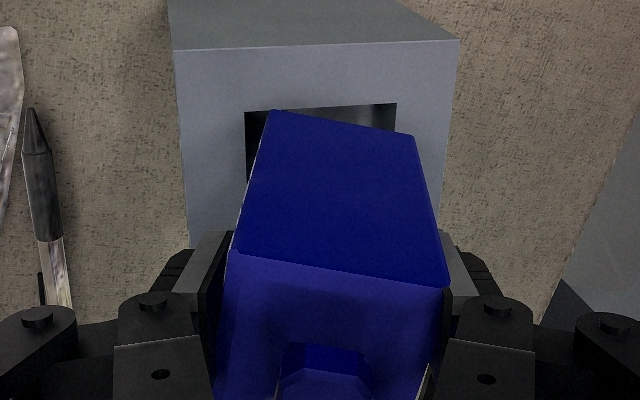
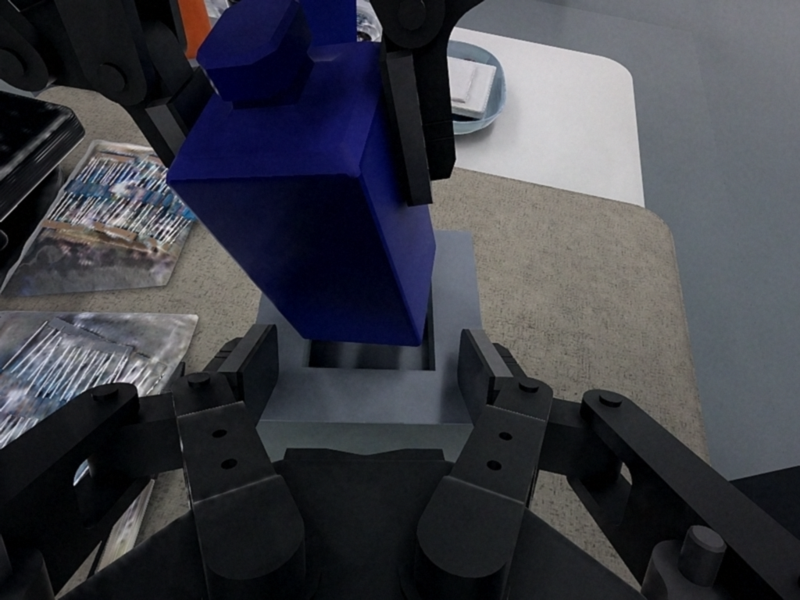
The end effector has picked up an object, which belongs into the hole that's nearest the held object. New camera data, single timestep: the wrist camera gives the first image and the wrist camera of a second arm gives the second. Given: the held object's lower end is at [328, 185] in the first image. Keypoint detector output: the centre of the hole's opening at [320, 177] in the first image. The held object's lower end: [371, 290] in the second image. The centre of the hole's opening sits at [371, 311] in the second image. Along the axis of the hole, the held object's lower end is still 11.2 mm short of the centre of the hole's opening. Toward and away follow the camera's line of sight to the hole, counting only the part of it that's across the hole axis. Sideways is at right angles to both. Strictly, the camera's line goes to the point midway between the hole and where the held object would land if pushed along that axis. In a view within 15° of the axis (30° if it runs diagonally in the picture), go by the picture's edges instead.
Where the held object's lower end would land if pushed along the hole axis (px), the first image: [320, 170]
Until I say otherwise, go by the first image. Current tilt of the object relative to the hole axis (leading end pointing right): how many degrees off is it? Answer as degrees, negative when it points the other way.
13.8
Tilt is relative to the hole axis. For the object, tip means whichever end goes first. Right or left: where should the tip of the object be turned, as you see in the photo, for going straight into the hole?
left
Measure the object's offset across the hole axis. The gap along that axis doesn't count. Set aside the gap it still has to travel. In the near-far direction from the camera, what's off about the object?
It's too near the camera.
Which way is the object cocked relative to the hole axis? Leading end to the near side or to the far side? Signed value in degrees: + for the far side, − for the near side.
6.8
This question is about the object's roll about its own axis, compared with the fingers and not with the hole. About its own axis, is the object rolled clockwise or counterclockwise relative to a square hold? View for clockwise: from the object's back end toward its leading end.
Clockwise
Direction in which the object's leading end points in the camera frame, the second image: [0.19, 0.51, 0.84]
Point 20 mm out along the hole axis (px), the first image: [336, 205]
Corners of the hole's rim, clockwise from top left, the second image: [315, 258], [431, 263], [436, 371], [300, 367]
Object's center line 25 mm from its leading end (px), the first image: [327, 226]
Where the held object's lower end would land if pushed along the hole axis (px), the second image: [371, 305]
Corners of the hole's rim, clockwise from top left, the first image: [243, 111], [397, 101], [386, 233], [248, 248]
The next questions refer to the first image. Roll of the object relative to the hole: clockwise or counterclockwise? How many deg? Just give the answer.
9.4° clockwise
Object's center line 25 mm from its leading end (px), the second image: [352, 250]
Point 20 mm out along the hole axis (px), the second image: [372, 283]
